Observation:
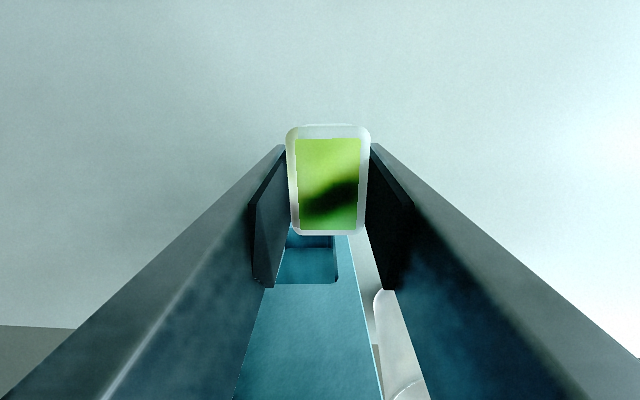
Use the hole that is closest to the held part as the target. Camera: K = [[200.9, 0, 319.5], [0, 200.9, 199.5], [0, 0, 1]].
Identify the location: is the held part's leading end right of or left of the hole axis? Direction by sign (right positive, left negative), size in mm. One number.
14.0
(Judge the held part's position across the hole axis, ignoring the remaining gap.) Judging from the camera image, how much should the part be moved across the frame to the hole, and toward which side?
14.0 mm toward the left
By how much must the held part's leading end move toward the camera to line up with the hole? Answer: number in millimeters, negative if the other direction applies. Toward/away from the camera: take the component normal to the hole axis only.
4.7
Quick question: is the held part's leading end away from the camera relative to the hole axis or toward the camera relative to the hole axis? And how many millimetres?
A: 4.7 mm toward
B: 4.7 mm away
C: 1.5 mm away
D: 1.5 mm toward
B
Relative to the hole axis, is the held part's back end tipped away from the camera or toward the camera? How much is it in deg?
Toward, 1°
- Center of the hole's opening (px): (303, 241)
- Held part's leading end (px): (327, 208)
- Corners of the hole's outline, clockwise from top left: (282, 216), (332, 216), (339, 283), (252, 284)
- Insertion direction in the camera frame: [0.02, 0.94, 0.35]
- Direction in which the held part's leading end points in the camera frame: [0.02, 0.93, 0.37]
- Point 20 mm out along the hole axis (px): (301, 208)
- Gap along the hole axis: 17.0 mm
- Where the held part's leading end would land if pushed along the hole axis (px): (327, 235)
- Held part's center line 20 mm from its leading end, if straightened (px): (326, 173)
